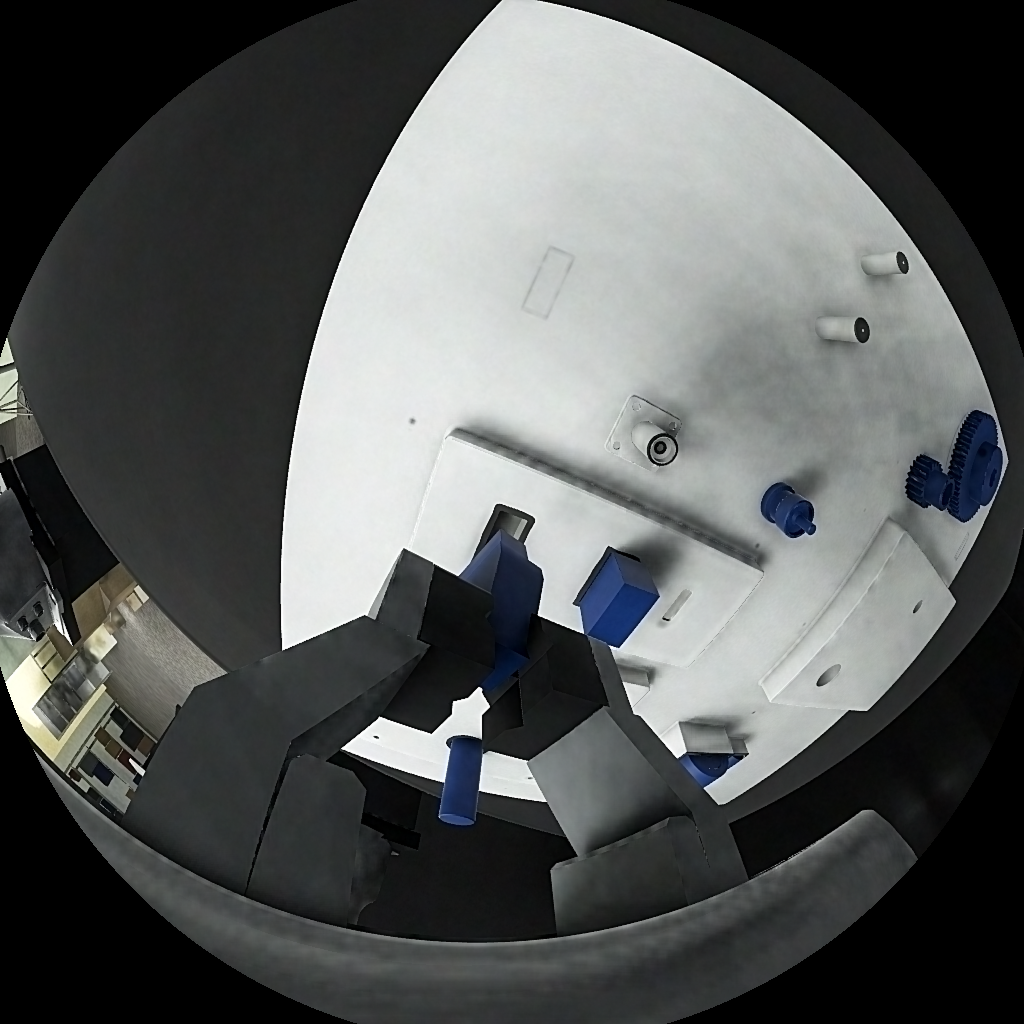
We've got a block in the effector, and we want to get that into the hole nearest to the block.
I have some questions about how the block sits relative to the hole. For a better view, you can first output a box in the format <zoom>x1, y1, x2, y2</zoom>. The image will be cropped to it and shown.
<zoom>320, 340, 590, 610</zoom>
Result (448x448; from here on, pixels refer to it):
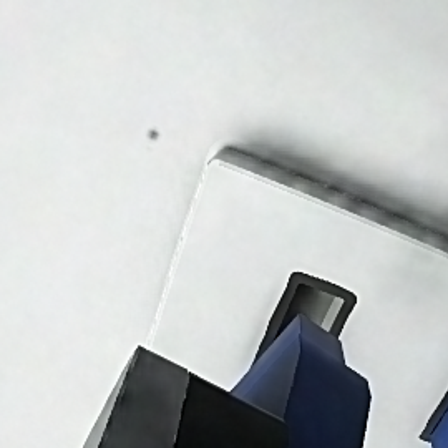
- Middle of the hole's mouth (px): (300, 338)
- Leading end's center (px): (274, 379)
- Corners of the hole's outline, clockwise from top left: (299, 281), (345, 299), (301, 390), (257, 374)
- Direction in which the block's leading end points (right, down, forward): [-0.06, -0.41, 0.91]
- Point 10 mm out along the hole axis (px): (295, 369)
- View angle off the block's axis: 33°
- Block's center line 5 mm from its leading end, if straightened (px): (269, 402)
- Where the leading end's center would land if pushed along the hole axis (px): (292, 282)

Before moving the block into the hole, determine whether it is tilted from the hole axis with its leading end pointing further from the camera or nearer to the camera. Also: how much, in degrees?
2° further

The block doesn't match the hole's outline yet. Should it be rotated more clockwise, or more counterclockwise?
It should be rotated more counterclockwise.

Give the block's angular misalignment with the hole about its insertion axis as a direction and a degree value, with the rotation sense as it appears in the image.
clockwise 17 deg

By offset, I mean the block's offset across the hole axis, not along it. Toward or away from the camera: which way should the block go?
Away from the camera

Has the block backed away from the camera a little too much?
No

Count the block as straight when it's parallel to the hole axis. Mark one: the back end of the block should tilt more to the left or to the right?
left

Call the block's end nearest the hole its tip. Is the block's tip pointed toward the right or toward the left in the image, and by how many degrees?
Toward the left, 6°
